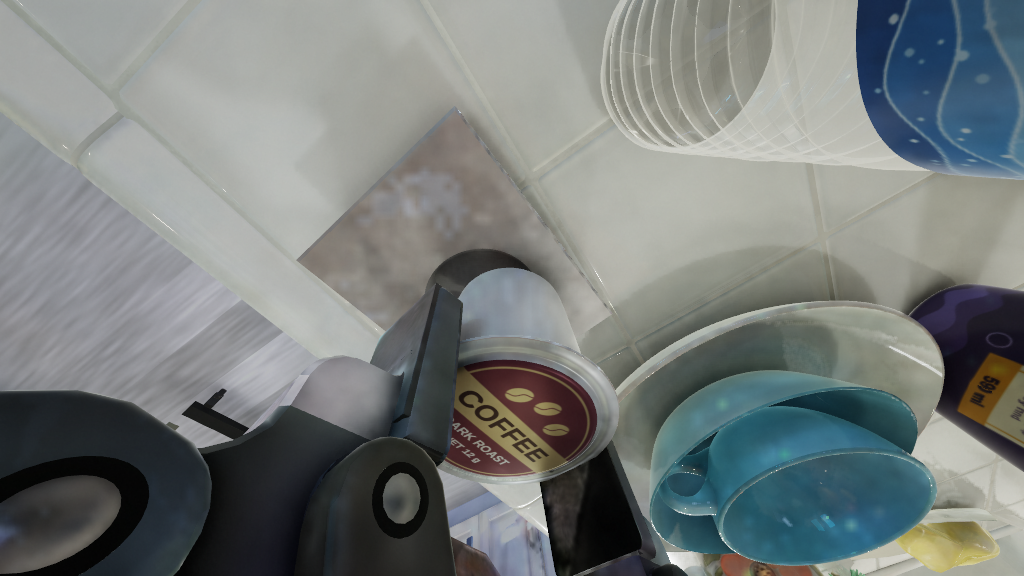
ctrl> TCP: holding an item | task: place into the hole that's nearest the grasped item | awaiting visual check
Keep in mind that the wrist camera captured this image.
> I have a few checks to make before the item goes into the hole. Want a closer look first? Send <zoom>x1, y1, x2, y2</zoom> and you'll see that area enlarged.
<zoom>330, 190, 610, 470</zoom>
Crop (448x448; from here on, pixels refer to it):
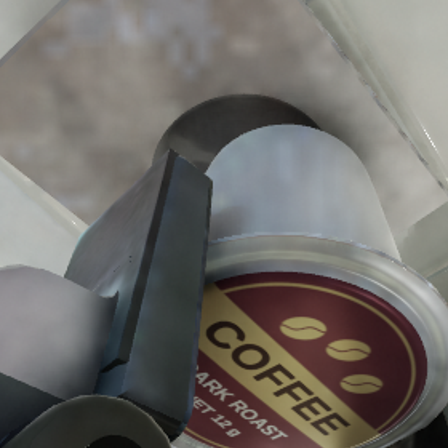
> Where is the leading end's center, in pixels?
(287, 196)
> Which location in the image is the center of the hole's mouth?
(245, 182)
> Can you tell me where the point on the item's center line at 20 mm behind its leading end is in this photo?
(285, 256)
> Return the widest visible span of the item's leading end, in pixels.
166
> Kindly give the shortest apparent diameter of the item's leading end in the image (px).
138
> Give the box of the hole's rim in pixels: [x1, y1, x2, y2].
[150, 94, 336, 256]
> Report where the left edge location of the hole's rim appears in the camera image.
(151, 189)
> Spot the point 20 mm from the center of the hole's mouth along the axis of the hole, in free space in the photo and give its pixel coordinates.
(245, 234)
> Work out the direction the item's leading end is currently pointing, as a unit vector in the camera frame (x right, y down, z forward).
[0.00, -0.49, 0.87]
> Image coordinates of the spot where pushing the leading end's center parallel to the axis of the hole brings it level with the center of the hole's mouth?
(286, 191)
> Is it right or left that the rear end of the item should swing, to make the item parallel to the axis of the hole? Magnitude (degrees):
5° right
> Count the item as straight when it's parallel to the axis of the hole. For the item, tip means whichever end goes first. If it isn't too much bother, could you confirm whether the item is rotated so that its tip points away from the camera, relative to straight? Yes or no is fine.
No
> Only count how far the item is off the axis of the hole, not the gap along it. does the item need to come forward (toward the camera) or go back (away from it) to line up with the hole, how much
forward, 3.4 mm
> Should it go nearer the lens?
Yes
